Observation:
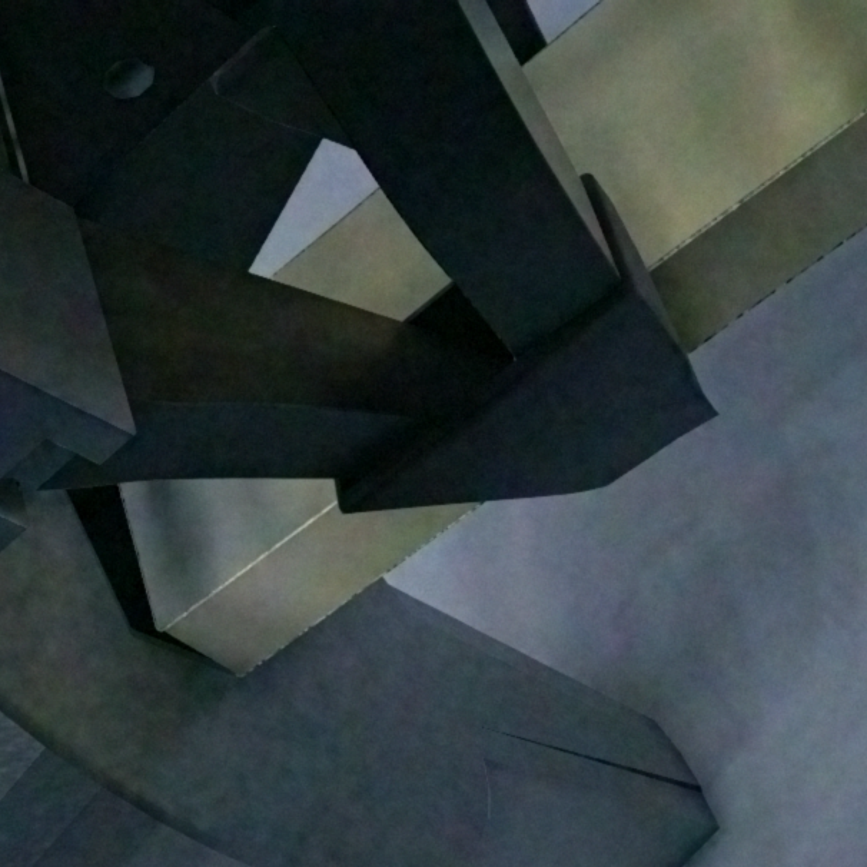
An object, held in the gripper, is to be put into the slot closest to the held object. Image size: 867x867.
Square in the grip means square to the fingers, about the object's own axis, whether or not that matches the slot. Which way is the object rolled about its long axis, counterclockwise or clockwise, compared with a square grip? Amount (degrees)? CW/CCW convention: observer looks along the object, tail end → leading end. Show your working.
Across its leading end, its midline runs from (126, 522) to (206, 570)
Square in the fingers, that would run from (126, 524) to (205, 569)
So it's rolled about 2° clockwise
Final answer: clockwise, 2 degrees
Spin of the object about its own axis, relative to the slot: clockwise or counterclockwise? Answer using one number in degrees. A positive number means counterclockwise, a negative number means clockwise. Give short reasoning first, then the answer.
Across its leading end, its midline runs from (126, 522) to (206, 570)
Matched to the slot, that would run from (126, 523) to (205, 569)
So it's rolled about 1° clockwise
Final answer: -1
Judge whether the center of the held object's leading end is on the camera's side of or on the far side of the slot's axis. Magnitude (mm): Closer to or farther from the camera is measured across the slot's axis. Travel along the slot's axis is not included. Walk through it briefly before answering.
Leading end at (166, 546), slot at (132, 544)
Gap along the axis ≈ 2.8 mm
Pushed straight in, it lands at (146, 570)
Its miss has a component of 11.5 px towards the camera
Scale that way ≈ 4.7 px/mm
Offset = 11.5 / 4.7 = 2.4 mm
Final answer: camera's side, 2.4 mm
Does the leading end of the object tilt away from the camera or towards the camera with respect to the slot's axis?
away
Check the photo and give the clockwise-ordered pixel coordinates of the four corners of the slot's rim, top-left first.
(35, 425), (133, 466), (233, 668), (132, 629)
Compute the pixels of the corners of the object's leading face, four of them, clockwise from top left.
(97, 414), (176, 464), (237, 682), (156, 635)
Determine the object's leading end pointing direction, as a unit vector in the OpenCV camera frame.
[-0.75, 0.54, 0.38]
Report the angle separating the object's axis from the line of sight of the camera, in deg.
66 degrees
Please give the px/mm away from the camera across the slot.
4.7
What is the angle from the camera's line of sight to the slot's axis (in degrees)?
67 degrees
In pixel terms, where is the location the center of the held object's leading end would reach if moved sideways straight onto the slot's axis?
(153, 520)
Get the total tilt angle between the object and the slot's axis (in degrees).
11 degrees
